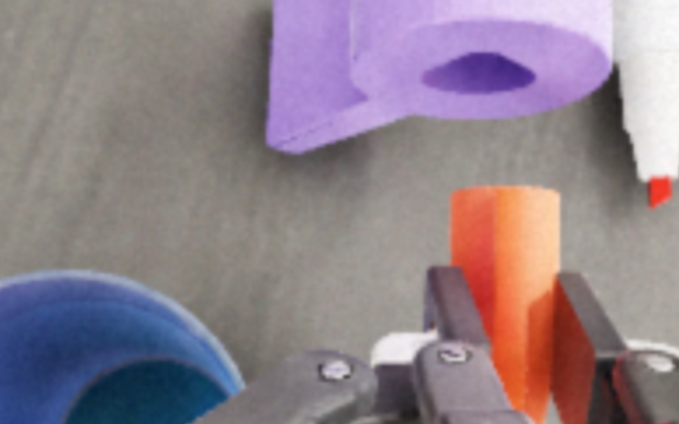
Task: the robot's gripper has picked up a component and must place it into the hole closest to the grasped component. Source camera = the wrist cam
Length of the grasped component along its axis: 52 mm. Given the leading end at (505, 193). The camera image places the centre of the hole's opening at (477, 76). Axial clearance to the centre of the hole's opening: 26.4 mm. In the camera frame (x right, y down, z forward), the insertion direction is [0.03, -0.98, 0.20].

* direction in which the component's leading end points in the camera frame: [0.04, -0.99, 0.14]
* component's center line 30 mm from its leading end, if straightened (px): (505, 336)
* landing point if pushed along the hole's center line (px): (504, 75)
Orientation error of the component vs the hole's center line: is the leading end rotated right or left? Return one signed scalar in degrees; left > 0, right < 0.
-1
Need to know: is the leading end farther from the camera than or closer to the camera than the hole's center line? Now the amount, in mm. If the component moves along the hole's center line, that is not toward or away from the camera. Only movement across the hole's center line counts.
closer, 0.5 mm
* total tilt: 3°
